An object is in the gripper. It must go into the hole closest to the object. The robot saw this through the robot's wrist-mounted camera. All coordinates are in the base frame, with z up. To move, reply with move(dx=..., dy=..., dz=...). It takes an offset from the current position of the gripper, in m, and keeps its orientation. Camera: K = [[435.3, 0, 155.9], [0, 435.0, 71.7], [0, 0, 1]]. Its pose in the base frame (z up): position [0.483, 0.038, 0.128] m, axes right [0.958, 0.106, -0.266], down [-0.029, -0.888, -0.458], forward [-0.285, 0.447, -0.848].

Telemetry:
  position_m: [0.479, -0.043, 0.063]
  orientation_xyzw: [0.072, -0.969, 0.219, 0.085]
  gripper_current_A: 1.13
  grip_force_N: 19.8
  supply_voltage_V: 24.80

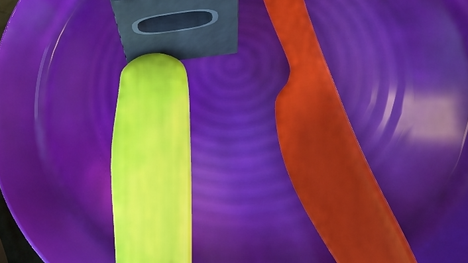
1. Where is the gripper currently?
[0.479, -0.043, 0.063]
